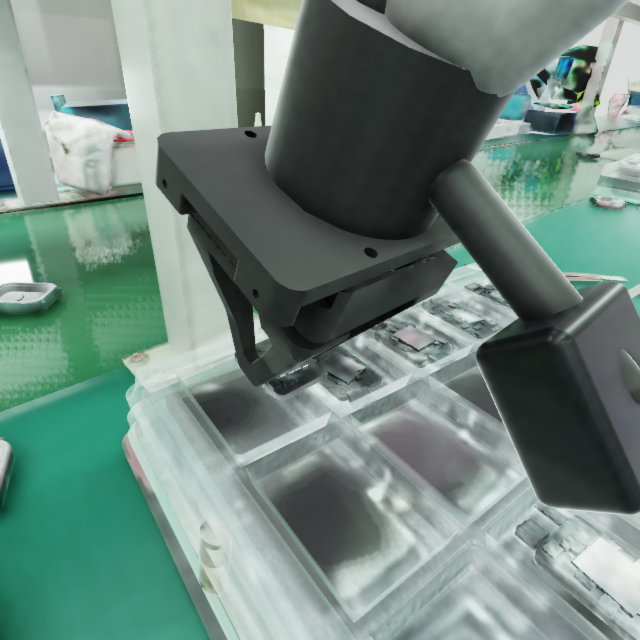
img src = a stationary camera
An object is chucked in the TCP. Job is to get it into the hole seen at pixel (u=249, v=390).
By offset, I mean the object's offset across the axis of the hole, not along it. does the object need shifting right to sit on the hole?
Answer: no
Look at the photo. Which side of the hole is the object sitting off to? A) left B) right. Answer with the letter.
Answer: B
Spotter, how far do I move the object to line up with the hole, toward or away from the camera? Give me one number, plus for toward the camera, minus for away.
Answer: +11 mm
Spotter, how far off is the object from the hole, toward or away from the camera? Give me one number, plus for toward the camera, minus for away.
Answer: -11 mm
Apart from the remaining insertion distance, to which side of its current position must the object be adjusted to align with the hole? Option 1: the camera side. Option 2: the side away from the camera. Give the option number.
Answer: 1
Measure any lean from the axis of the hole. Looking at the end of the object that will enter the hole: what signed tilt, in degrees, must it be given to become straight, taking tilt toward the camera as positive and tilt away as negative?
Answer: 3°
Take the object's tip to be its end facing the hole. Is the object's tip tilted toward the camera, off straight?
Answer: No.
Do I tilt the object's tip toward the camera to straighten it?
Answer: Yes.
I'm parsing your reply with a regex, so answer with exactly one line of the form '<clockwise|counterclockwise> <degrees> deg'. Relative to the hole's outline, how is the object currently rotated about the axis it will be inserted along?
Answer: counterclockwise 6 deg
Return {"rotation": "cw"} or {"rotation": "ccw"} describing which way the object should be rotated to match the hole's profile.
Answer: {"rotation": "cw"}
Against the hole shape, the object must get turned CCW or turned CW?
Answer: CW
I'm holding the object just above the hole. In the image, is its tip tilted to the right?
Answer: No
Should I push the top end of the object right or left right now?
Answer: Left
